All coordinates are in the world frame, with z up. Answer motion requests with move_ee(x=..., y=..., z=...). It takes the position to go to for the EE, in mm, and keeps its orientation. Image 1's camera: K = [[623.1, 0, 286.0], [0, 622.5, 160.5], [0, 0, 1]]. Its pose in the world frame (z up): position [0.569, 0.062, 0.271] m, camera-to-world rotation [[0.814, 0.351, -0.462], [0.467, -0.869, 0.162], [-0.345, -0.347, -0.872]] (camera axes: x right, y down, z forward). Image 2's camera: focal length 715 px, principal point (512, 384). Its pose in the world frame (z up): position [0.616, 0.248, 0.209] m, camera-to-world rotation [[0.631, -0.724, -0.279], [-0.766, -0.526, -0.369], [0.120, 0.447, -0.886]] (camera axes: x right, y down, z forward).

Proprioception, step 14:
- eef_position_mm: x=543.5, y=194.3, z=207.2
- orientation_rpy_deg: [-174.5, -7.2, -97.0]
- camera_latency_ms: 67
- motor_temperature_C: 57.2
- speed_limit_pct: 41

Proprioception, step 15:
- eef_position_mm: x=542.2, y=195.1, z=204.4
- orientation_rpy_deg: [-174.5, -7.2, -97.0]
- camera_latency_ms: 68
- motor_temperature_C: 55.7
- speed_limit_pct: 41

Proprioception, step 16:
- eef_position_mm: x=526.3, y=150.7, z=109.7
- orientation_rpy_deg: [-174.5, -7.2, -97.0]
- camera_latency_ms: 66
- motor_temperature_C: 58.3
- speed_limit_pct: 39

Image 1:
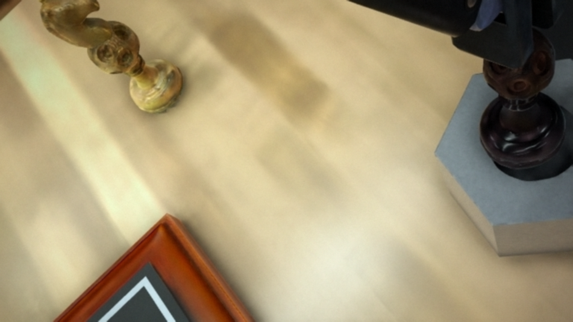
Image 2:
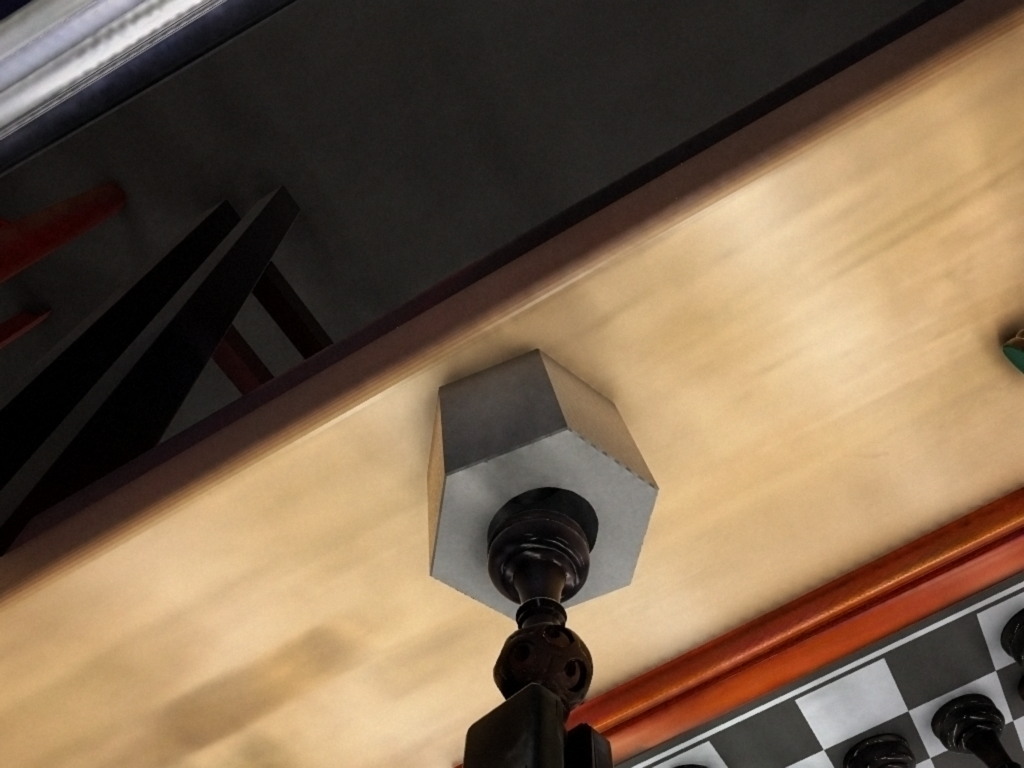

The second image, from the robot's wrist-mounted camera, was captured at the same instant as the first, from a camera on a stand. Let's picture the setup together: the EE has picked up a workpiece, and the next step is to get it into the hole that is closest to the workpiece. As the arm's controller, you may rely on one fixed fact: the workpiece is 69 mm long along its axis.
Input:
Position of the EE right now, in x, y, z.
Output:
x=526.3, y=150.7, z=109.7
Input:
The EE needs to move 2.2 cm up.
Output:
move_ee(x=526.3, y=150.7, z=131.7)
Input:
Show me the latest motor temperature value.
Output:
58.3 C
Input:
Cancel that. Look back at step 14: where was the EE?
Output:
x=543.5, y=194.3, z=207.2
